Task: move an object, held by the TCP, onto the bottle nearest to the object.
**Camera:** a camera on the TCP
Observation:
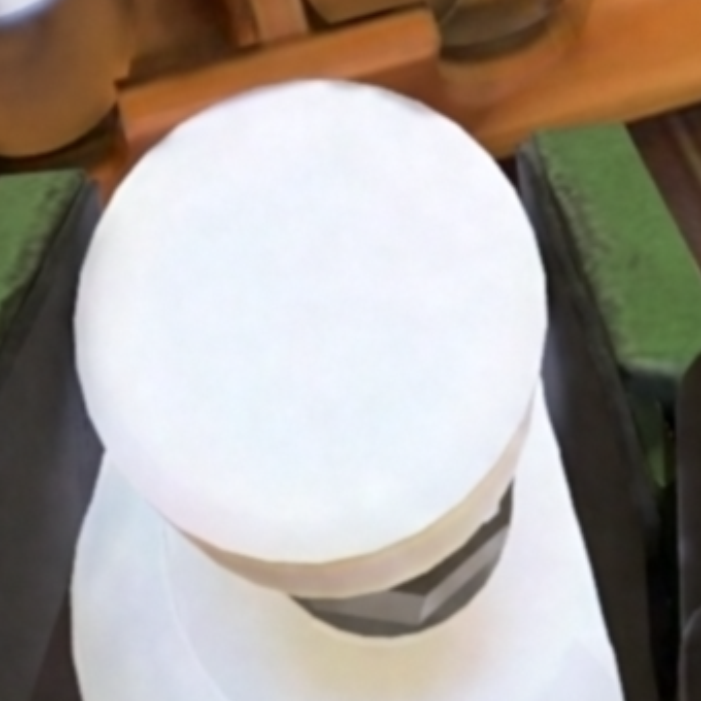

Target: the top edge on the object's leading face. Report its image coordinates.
(332, 168)
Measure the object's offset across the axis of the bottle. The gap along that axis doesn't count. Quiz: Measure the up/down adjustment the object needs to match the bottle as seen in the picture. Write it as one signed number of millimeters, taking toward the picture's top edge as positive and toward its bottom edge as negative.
+1.6 mm
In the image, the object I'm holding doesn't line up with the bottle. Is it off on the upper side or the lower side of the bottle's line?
lower
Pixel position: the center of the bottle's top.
(385, 443)
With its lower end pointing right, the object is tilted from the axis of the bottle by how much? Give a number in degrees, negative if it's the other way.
5
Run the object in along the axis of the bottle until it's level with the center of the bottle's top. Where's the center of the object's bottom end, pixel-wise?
(331, 460)
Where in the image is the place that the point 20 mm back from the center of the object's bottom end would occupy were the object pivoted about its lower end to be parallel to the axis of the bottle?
(329, 278)
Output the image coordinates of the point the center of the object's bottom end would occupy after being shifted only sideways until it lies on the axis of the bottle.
(396, 345)
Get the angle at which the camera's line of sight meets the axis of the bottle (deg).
14 degrees
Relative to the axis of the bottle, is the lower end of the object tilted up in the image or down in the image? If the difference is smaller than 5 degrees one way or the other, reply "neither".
neither
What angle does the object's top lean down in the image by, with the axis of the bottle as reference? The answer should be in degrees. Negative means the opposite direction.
2
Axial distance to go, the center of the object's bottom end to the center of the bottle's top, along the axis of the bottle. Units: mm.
Unclear from nearly end-on: about 19 to 36 mm. A side view would help.
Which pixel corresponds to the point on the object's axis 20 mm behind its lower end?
(306, 291)
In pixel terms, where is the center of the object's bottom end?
(330, 365)
